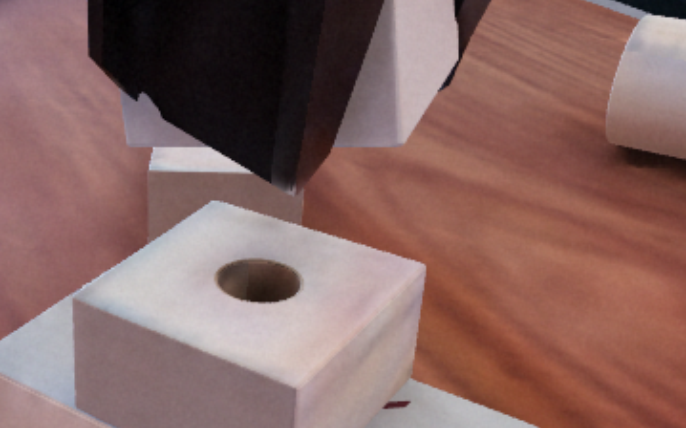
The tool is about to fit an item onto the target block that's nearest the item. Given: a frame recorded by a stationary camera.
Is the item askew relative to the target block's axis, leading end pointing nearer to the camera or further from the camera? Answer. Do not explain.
Nearer
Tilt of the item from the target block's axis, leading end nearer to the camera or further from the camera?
Nearer
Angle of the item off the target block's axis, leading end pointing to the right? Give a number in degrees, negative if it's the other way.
9
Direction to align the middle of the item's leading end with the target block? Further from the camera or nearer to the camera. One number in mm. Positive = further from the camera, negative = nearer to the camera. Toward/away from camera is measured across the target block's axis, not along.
-9
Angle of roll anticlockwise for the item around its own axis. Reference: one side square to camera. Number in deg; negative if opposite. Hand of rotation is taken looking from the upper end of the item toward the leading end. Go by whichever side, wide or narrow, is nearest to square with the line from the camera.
-18
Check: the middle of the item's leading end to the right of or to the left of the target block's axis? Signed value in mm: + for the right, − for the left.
4
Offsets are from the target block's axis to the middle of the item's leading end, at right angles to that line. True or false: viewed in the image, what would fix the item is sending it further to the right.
False
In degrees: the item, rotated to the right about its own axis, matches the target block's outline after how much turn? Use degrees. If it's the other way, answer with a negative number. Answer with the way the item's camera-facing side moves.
-12
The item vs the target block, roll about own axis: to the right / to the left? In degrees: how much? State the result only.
12° right
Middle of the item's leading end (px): (298, 102)
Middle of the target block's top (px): (250, 279)
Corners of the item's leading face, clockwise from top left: (125, 148), (220, 69), (460, 59), (403, 148)
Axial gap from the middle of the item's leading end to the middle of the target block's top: 18 mm
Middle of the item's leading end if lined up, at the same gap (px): (258, 133)
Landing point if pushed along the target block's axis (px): (288, 243)
